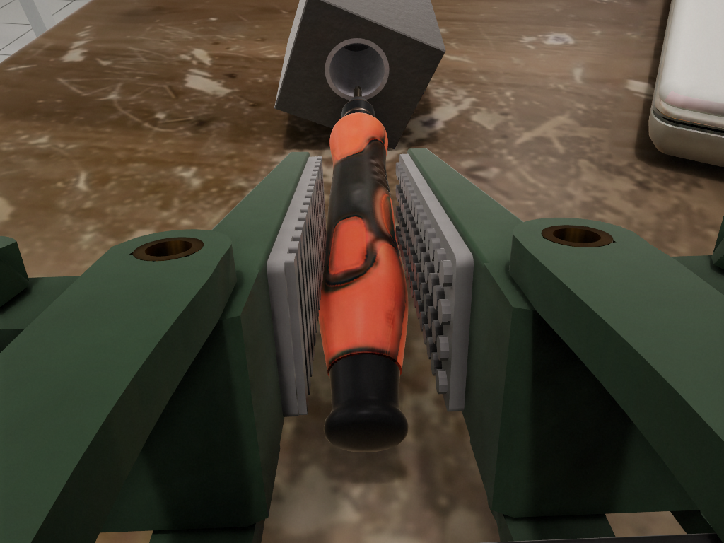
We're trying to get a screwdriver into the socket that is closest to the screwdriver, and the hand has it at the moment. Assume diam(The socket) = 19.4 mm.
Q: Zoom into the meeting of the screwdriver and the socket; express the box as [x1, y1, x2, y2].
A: [250, 0, 440, 190]
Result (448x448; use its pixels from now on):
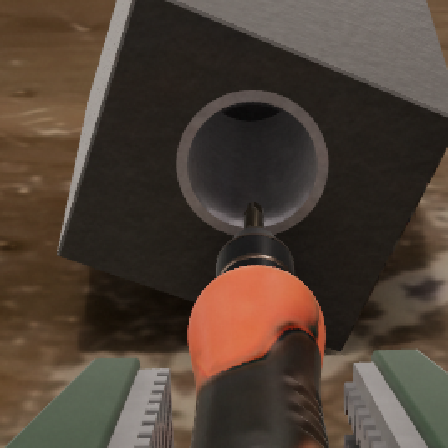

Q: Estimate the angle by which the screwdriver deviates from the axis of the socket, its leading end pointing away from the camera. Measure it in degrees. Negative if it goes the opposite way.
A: -1.1

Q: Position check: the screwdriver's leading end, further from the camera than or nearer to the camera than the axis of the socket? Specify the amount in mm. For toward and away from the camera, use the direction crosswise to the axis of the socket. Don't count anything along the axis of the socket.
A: further, 4.2 mm

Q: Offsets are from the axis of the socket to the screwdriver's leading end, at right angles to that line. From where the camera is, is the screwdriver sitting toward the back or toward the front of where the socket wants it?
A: back

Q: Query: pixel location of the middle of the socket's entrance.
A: (252, 167)

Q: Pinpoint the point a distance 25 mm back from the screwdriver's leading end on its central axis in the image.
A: (255, 294)

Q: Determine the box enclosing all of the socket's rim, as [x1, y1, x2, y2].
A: [187, 102, 316, 227]

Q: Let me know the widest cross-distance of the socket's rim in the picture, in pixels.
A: 130 px

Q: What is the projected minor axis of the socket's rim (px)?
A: 125 px

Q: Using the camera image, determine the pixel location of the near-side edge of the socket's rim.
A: (251, 101)

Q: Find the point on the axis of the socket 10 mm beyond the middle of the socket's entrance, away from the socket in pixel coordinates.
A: (253, 199)

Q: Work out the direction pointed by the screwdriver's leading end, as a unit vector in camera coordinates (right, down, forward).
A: [-0.02, -0.75, 0.66]

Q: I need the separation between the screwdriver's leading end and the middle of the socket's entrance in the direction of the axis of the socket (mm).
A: 2.9 mm

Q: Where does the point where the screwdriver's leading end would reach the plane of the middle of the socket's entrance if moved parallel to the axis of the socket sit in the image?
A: (253, 194)
